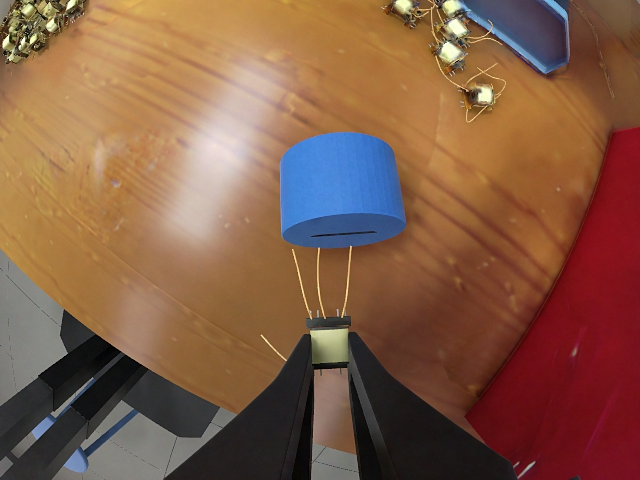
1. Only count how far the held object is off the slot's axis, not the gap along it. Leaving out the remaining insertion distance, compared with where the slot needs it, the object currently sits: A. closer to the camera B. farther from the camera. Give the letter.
A

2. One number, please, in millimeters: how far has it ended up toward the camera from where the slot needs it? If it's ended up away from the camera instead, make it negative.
+10 mm

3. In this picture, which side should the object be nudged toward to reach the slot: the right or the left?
It should be nudged toward the right.

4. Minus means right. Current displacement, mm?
9 mm
